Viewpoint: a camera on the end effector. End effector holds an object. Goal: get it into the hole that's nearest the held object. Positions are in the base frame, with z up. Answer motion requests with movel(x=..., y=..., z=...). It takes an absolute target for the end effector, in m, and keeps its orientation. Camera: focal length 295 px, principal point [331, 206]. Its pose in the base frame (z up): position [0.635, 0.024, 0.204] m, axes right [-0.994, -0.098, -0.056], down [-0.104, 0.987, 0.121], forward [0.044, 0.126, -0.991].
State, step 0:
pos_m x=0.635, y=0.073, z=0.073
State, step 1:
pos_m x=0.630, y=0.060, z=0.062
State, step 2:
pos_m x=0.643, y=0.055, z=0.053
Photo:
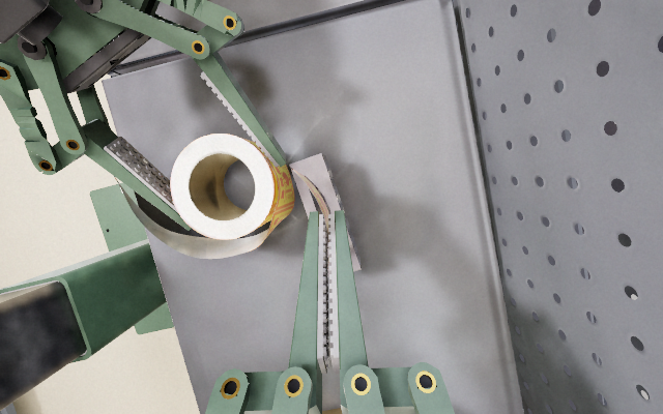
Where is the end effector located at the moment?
x=0.643, y=0.055, z=0.053

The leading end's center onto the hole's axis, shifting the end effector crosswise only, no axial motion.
movel(x=0.643, y=0.056, z=0.053)
